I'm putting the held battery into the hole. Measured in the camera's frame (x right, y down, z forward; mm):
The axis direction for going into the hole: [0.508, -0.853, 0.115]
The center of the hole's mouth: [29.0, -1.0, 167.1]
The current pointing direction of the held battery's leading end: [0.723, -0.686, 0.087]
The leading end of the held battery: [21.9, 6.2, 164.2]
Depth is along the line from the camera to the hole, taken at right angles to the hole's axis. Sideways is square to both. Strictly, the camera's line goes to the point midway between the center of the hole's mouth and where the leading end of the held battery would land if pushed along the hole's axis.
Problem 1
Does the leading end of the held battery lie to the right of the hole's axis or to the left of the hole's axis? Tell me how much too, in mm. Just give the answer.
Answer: 2.2 mm left
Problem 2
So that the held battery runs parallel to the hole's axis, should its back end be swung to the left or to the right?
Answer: Right
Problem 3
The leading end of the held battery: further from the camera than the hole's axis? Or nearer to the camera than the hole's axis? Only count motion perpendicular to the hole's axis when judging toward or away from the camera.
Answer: Nearer
